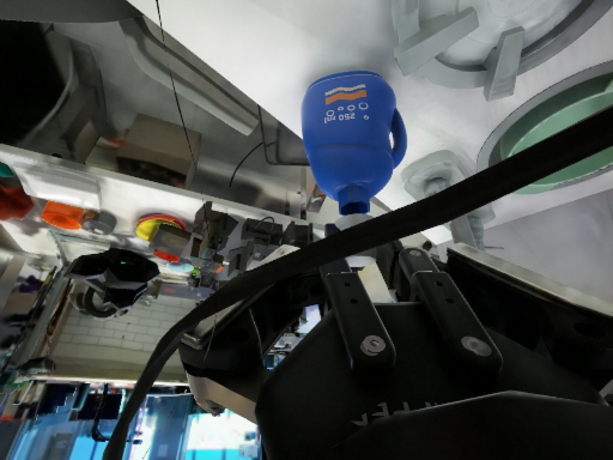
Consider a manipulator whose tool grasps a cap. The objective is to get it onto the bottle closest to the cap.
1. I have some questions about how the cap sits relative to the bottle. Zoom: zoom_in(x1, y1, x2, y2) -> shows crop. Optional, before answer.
zoom_in(310, 160, 430, 280)
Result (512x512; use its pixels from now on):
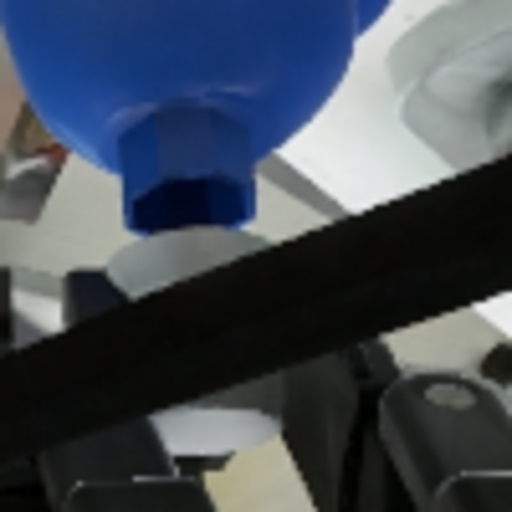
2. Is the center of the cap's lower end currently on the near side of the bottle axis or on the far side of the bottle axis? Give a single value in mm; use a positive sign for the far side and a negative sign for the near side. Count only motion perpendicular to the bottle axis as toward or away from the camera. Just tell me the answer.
-3.9
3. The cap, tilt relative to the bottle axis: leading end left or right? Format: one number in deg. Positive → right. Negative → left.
1
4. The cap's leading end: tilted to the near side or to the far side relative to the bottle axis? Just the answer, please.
near side
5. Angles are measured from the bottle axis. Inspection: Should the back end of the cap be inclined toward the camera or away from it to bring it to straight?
The back end should be inclined 6° toward the camera.
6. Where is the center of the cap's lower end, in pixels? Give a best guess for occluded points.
(196, 267)
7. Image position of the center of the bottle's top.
(189, 210)
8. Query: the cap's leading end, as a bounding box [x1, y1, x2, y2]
[104, 224, 291, 306]
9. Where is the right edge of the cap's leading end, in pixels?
(292, 259)
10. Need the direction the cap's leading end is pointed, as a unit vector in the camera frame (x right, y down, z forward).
[0.00, -0.91, 0.41]
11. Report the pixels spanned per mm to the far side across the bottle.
4.0
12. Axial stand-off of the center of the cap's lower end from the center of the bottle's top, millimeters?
12.1 mm
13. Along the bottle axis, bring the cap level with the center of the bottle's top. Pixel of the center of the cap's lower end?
(189, 194)
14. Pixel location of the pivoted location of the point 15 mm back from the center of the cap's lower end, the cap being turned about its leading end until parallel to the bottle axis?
(206, 366)
